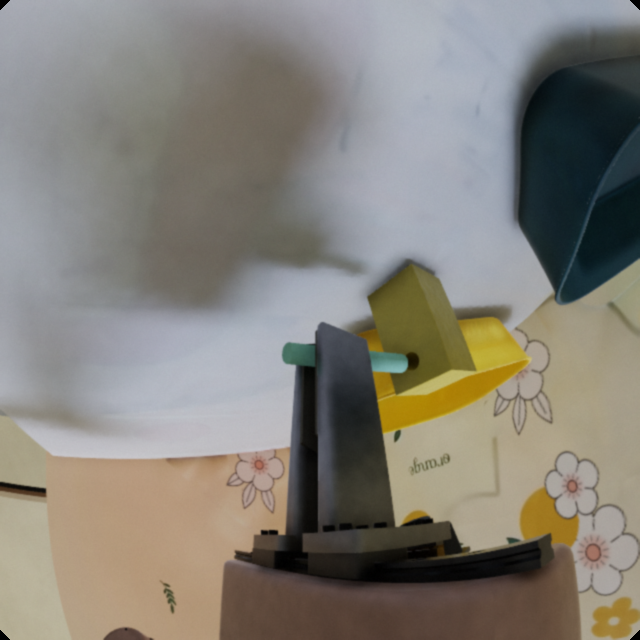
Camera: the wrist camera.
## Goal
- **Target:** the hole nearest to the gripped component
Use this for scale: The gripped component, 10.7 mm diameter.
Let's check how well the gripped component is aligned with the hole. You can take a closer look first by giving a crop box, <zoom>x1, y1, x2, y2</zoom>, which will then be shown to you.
<zoom>360, 300, 460, 400</zoom>
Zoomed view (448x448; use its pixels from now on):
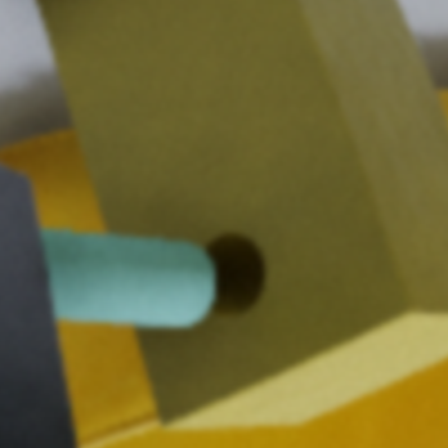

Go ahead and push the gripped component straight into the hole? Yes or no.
No. Tilt the gripped component's back end 4° nearer to the camera, pivoting on its leading end. Shift the gripped component 2 mm toward the top of the picture and 2 mm further from the camera. Then guide it straight in.

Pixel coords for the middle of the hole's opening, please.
(229, 274)

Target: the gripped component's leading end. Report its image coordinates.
(184, 284)

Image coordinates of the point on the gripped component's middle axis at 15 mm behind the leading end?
(103, 278)

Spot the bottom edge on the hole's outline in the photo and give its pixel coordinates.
(224, 317)

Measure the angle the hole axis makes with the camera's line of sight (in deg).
34

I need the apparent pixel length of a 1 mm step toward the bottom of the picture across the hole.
7.5

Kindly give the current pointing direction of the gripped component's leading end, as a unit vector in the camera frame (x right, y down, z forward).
[0.82, 0.15, 0.56]

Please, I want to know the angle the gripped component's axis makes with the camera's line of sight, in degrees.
40

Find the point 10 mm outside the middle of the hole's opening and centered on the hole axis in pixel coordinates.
(187, 270)

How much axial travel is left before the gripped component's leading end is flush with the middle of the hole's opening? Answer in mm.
13 mm

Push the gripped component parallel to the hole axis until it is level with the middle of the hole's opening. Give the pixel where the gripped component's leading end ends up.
(240, 290)

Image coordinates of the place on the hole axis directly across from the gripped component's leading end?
(173, 268)
